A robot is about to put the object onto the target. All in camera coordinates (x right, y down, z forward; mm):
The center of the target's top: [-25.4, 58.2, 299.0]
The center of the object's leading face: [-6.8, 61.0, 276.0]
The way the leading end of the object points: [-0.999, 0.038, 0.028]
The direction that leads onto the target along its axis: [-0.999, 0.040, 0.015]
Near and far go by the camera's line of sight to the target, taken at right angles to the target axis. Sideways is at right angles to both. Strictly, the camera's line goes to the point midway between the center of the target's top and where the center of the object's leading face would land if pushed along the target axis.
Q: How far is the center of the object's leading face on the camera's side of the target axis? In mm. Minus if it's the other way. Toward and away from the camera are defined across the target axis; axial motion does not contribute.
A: 21.6

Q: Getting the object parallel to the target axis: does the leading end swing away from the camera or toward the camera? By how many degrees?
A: toward, 1 deg

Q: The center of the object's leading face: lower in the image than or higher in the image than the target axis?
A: lower

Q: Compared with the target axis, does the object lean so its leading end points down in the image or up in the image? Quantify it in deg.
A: 0 deg
